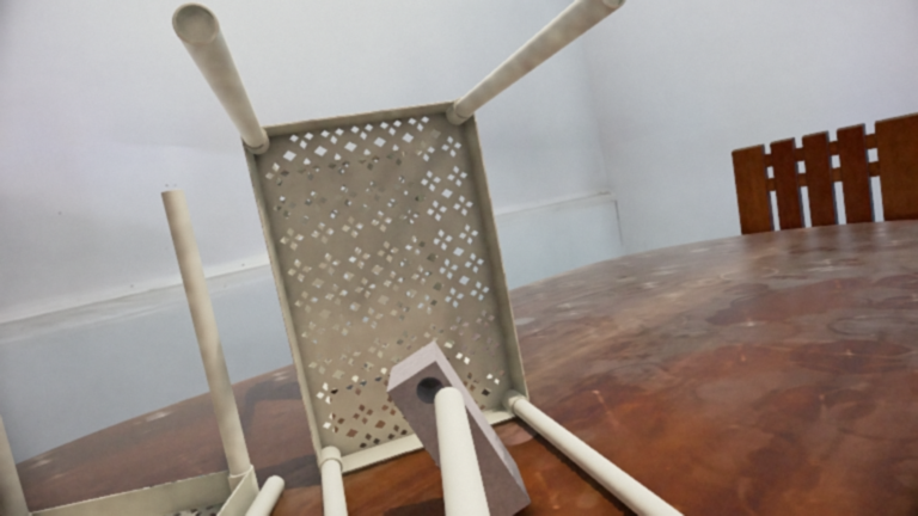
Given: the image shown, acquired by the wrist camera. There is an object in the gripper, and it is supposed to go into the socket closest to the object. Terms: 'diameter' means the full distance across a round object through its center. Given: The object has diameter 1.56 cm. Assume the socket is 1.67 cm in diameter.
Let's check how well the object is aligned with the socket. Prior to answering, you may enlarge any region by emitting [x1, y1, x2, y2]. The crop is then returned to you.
[370, 340, 510, 480]
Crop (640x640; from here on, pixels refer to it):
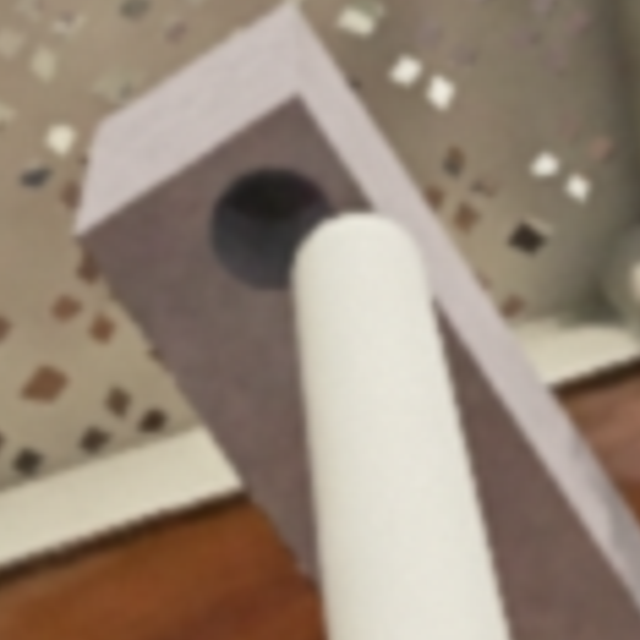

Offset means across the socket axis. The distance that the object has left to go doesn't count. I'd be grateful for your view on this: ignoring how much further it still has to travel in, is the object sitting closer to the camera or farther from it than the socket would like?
closer

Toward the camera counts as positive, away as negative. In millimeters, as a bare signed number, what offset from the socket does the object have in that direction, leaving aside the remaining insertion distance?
5

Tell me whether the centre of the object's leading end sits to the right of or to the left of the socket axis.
Right

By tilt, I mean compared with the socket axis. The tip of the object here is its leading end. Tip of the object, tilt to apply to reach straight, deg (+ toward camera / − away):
-5°

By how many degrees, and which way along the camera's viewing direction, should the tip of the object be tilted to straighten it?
5° away from the camera

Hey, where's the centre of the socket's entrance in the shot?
[272, 229]

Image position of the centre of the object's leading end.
[357, 275]

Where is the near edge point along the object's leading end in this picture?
[353, 213]

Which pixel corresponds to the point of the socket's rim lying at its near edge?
[267, 168]

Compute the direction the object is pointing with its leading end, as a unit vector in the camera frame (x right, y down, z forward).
[-0.09, -0.16, 0.98]

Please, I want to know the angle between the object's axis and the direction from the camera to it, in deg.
25 degrees

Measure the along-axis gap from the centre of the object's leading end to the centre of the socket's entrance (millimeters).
35 mm

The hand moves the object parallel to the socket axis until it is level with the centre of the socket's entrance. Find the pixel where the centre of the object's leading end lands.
[345, 183]
